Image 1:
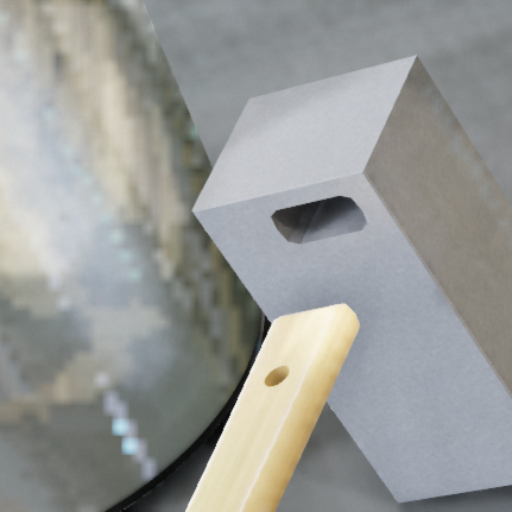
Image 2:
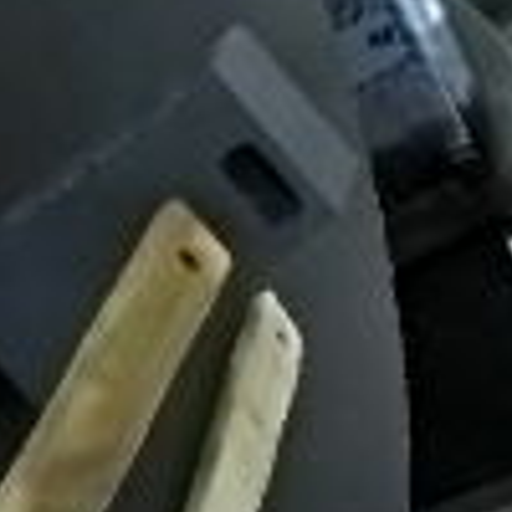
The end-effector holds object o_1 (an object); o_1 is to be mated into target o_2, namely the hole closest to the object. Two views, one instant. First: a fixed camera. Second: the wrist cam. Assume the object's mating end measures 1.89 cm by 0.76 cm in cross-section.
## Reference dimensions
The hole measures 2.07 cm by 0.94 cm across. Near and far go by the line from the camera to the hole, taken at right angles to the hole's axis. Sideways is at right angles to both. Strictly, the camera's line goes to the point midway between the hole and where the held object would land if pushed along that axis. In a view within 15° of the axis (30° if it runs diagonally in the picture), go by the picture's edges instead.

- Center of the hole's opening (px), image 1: [319, 220]
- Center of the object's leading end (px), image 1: [319, 318]
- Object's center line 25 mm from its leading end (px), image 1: [277, 406]
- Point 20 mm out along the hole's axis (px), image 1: [287, 288]
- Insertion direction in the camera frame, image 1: [0.30, -0.67, 0.68]
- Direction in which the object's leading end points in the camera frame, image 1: [0.31, -0.67, 0.68]
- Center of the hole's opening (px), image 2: [261, 185]
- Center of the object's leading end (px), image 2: [195, 234]
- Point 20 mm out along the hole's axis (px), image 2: [246, 218]
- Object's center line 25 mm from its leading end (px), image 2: [171, 280]
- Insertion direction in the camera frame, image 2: [0.25, -0.19, 0.95]
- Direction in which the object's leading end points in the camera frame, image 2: [0.25, -0.18, 0.95]
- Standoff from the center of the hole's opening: 14 mm
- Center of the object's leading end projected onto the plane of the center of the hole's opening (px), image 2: [208, 211]
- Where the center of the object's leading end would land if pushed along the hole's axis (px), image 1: [340, 270]
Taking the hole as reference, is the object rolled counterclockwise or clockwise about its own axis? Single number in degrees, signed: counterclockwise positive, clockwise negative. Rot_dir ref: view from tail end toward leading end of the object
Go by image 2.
0
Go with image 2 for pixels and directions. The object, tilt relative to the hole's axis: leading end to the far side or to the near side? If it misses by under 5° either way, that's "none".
none
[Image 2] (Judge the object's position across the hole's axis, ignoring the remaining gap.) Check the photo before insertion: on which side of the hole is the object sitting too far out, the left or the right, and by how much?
The left, 8 mm
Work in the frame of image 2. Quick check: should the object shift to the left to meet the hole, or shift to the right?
It should shift to the right.
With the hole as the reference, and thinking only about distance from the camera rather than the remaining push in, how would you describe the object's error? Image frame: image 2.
Further from the camera than the target
